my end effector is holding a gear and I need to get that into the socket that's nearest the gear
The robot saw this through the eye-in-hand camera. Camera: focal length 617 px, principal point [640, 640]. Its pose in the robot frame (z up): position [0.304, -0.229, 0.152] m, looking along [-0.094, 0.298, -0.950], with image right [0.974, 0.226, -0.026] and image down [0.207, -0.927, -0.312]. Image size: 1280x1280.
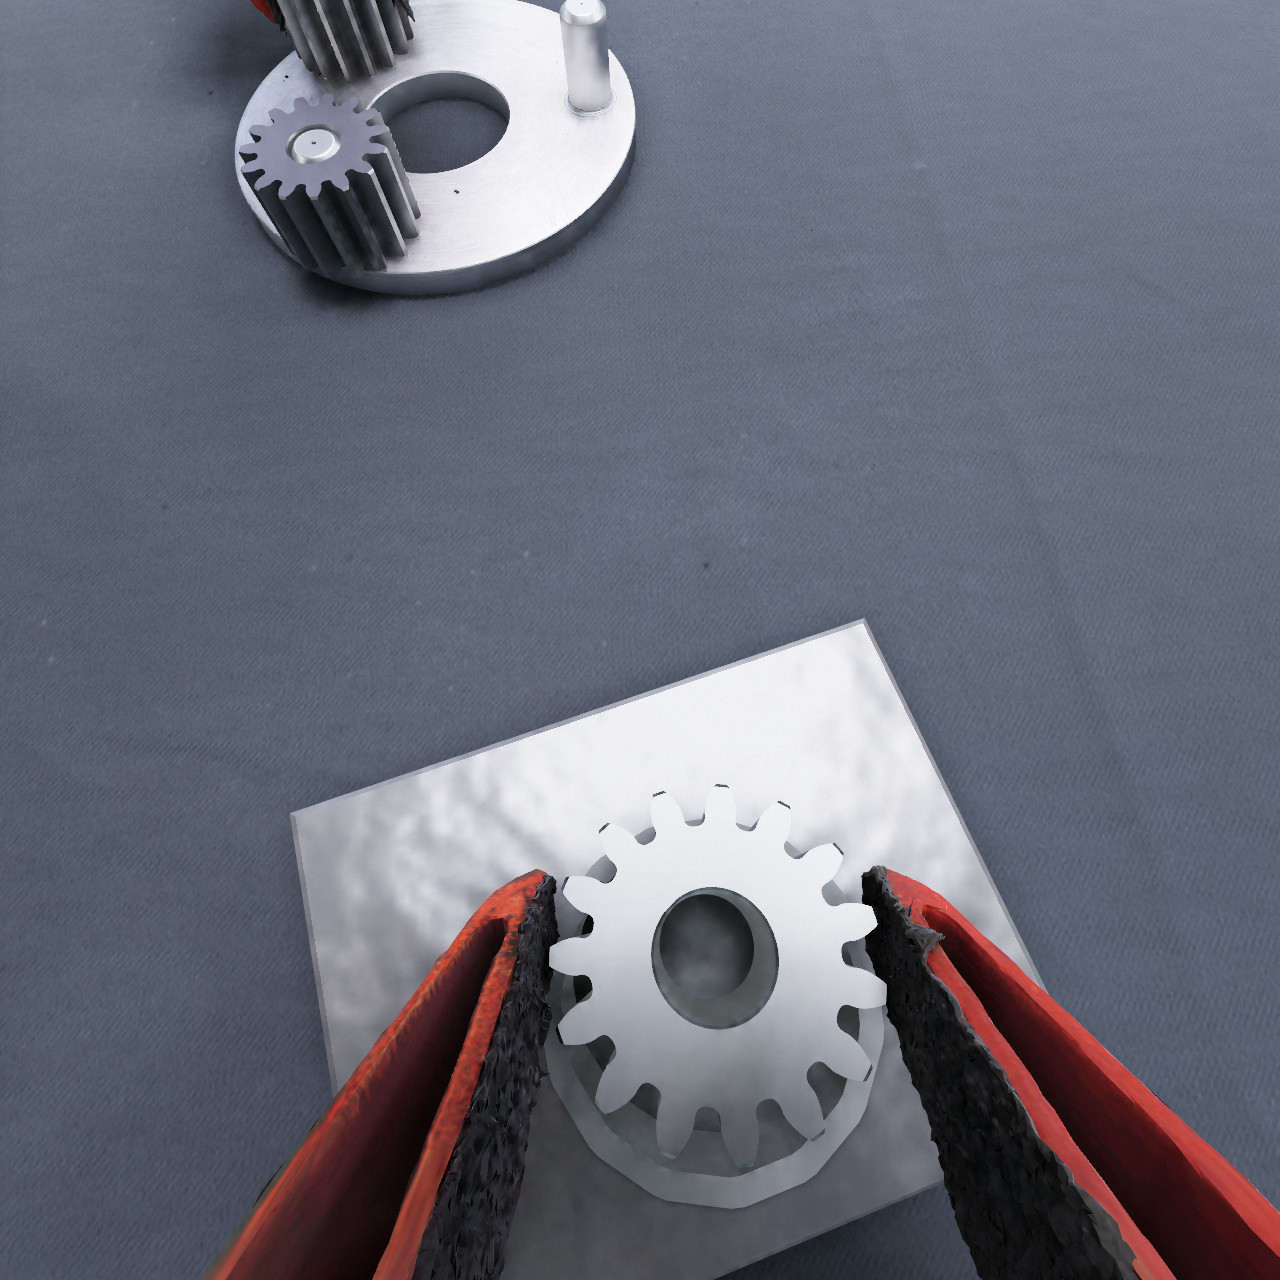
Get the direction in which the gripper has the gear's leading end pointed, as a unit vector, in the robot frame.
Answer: [0.05, -0.09, -0.99]
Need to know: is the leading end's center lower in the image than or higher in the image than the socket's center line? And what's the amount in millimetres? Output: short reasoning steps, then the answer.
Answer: Leading end at [706, 944], socket at [709, 996]
Gap along the axis ≈ 3.0 mm
Pushed straight in, it lands at [705, 942]
Its miss has a component of 54.3 px up in the image
Scale that way ≈ 6.78 px/mm
Offset = 54.3 / 6.78 = 8.0 mm
Final answer: higher, 8.0 mm
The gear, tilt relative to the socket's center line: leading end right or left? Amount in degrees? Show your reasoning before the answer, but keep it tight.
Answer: Leading end at [706, 944]
20 mm back along its center line: [712, 952]
If it were straight, that would be at [718, 968]
The difference has a component of 4.9 px left
At about 7.6 px/mm, that's 4.9 / 7.6 = 0.6 mm
Its back end leans asin(0.6 / 20) = 2° that way, so its leading end points right
Final answer: right, 2°
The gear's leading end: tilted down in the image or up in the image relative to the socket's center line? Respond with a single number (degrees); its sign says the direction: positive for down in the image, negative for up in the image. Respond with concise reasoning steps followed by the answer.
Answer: Leading end at [706, 944]
20 mm back along its center line: [712, 952]
If it were straight, that would be at [718, 968]
The difference has a component of 16.1 px up in the image
At about 8.44 px/mm, that's 16.1 / 8.44 = 1.9 mm
Its back end leans asin(1.9 / 20) = 5° that way, so its leading end points down in the image
Final answer: 5
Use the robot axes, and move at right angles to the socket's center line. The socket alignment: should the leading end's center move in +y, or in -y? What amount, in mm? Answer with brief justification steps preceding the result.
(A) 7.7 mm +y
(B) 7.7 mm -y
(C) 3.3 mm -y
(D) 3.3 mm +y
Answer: Move right ≈ 0.4 mm, along [0.97, 0.23, 0.00]
Move down in the image ≈ 8.0 mm, along [0.23, -0.97, 0.00]
y: 0.4 × 0.23 + 8.0 × -0.97 = -7.7 mm
Final answer: B
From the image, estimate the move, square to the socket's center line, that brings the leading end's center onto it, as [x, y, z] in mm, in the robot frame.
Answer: [2.2, -7.7, 0.0]
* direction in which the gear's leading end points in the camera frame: [0.06, 0.40, 0.91]
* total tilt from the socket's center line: 6°
